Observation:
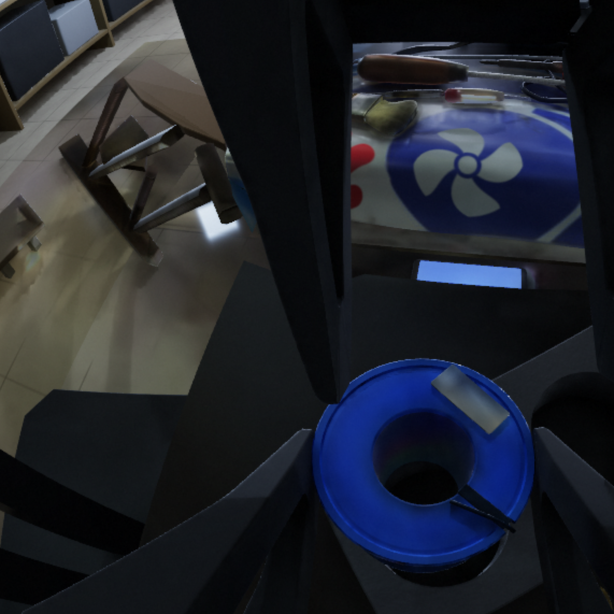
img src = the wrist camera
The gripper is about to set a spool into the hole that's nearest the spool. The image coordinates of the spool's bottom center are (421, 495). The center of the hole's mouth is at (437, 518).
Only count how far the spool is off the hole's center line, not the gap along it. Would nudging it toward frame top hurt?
Yes

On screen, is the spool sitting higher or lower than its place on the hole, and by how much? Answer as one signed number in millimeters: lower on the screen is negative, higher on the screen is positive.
+0.6 mm
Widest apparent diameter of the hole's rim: 144 px
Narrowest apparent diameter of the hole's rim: 133 px
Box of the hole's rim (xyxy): [365, 452, 509, 586]
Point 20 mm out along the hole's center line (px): (438, 508)

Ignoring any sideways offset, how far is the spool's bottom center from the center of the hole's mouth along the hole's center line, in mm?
Unclear from nearly end-on: roughly 32 to 51 mm. A look from the side would settle it.
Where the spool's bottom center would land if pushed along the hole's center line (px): (424, 516)
